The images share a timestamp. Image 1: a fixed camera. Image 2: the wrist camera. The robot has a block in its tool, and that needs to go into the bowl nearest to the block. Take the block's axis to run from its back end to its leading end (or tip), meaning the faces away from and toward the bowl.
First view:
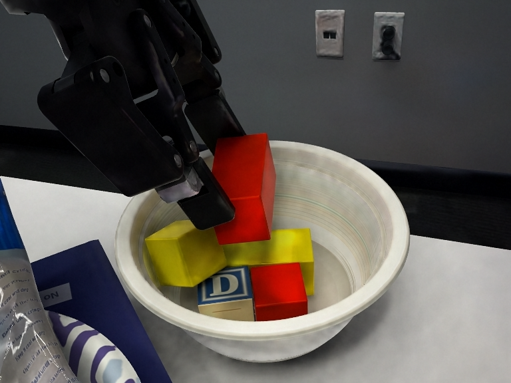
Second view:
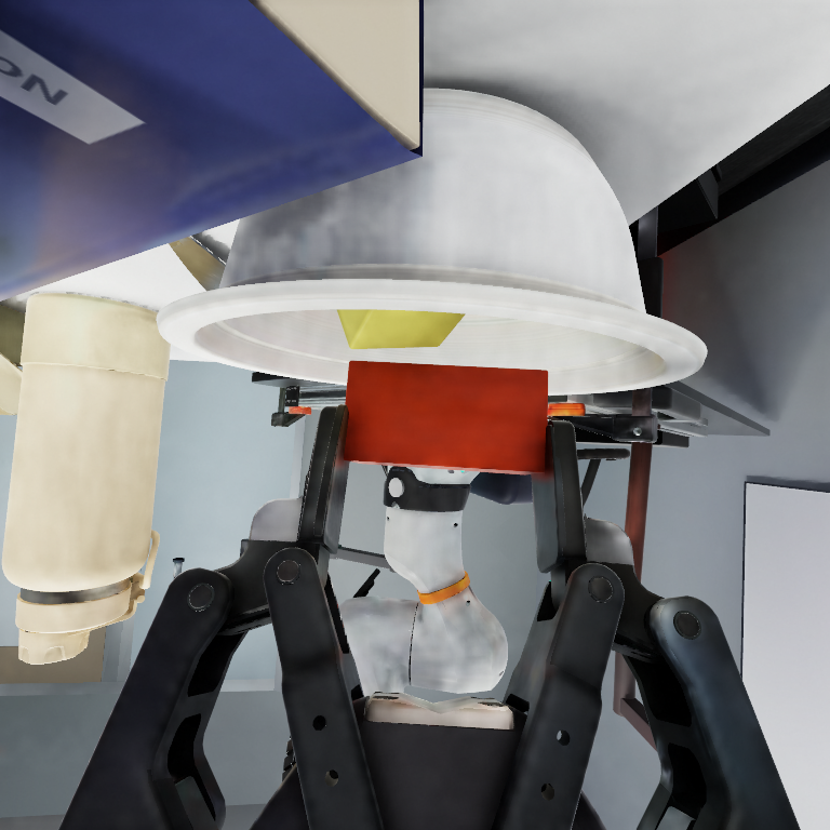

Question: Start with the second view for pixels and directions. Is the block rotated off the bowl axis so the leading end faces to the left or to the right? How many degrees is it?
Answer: 0°
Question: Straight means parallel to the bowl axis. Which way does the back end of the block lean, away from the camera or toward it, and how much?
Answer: Toward the camera, 5 degrees.
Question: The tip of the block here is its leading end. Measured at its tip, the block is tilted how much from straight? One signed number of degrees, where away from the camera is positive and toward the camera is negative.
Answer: +5°
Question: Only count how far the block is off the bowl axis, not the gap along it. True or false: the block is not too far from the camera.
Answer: True
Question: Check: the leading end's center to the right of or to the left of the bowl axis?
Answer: Right
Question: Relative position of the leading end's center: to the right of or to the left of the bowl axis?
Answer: Right
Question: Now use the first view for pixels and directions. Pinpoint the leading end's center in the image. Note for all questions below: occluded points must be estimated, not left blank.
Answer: [249, 208]
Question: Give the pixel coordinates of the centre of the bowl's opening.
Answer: [260, 220]
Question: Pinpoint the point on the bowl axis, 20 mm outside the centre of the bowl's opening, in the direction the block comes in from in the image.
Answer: [258, 191]
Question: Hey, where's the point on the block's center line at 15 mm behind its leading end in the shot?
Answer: [244, 186]
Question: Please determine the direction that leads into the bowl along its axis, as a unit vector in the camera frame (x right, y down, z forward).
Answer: [0.06, 0.79, 0.61]
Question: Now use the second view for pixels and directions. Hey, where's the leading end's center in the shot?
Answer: [446, 374]
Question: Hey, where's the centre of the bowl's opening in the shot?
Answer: [426, 368]
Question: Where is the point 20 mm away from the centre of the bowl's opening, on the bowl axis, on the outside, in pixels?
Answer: [422, 428]
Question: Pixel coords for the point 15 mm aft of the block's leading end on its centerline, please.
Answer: [443, 421]
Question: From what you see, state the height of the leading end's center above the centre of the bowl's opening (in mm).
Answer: 3 mm
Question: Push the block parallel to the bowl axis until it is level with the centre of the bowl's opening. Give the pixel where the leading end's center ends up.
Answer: [447, 366]
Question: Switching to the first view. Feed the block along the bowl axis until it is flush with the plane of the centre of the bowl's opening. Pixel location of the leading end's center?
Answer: [249, 212]
